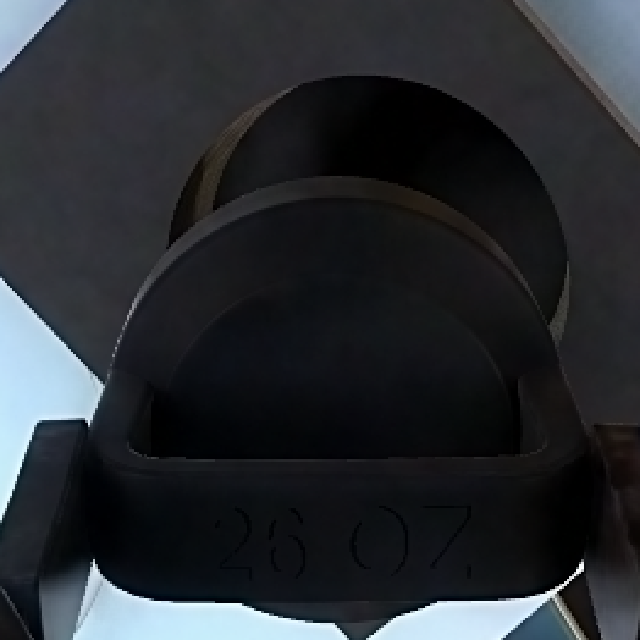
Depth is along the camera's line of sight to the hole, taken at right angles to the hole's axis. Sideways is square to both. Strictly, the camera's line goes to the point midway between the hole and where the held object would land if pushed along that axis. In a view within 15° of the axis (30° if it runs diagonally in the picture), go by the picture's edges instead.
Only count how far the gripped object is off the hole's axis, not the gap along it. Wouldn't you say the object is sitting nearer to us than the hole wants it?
No
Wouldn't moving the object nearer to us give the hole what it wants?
Yes
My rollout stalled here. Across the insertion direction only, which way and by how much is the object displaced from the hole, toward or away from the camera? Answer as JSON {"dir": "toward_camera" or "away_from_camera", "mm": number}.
{"dir": "away_from_camera", "mm": 10}
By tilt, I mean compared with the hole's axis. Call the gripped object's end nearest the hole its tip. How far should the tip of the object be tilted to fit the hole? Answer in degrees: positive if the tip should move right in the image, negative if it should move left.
+10°
